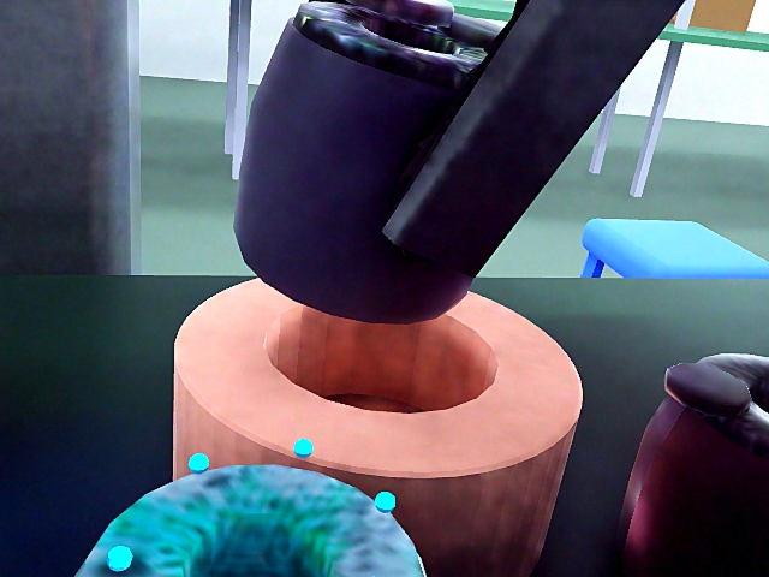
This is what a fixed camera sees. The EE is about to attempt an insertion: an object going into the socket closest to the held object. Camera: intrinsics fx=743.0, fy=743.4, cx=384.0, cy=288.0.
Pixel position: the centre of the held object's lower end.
(351, 260)

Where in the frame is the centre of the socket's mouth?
(381, 346)

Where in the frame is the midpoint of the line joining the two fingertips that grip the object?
(356, 173)

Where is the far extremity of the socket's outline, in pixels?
(385, 298)

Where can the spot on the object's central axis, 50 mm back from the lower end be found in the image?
(417, 18)

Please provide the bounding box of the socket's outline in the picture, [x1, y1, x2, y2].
[263, 296, 497, 413]

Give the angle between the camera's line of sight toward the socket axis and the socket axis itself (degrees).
62°

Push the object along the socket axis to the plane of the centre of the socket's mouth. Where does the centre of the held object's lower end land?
(341, 349)

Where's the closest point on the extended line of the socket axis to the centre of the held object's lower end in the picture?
(394, 259)

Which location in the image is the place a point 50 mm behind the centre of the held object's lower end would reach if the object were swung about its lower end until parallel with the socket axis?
(381, 8)

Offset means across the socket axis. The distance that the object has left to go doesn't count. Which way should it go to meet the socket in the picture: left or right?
Right

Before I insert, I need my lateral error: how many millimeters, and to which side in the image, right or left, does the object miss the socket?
9 mm, left

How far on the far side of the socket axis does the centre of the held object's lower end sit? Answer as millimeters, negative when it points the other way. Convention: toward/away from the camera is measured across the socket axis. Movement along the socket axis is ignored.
-4

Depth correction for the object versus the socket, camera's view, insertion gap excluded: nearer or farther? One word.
farther

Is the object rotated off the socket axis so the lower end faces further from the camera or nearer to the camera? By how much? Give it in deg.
Further, 5°

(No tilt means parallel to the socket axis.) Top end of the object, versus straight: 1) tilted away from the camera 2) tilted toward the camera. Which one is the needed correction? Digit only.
1
